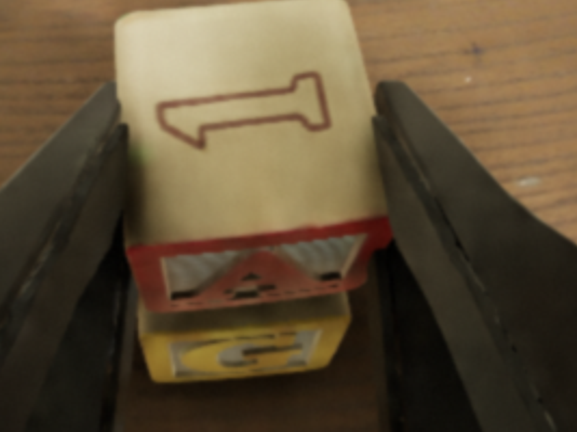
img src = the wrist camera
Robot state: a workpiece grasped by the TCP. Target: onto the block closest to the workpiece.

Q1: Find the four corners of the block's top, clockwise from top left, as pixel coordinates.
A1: (134, 151), (316, 138), (351, 318), (141, 337)
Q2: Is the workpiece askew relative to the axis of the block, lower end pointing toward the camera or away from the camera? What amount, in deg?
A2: Away, 5°
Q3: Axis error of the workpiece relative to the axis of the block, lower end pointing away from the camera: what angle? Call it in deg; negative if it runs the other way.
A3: 5
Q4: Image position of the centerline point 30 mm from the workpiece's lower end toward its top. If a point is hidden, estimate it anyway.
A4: (249, 109)
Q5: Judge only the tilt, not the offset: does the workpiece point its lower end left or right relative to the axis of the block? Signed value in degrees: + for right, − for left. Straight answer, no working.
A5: 0
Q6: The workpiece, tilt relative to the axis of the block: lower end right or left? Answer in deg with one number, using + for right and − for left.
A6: 0
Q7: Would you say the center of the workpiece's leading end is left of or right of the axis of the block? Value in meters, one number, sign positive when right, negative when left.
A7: 0.0004
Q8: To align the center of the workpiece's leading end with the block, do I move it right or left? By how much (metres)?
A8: Left, 0.0004 m
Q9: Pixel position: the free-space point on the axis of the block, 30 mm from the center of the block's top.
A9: (242, 128)
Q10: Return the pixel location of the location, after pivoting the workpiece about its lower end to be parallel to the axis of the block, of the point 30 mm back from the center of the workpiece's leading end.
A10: (249, 90)
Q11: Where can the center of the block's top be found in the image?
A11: (236, 233)
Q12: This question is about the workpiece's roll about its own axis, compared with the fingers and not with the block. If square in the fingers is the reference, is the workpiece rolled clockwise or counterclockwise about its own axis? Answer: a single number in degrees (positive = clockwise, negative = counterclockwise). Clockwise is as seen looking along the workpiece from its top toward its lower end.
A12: -8
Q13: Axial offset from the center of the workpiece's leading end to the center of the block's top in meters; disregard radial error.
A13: 0.0040 m
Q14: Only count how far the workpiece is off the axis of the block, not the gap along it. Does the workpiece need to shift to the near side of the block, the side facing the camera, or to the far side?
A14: near
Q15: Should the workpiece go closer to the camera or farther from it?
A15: Closer
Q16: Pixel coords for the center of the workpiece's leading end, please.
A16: (241, 206)
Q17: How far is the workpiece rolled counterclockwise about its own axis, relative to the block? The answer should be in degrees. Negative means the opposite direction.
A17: 1
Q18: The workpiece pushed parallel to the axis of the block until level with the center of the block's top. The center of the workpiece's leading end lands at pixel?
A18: (240, 217)
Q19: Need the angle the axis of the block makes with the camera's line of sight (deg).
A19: 24°
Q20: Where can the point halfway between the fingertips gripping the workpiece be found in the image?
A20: (253, 117)
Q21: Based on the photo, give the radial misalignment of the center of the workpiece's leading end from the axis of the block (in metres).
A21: 0.0027 m
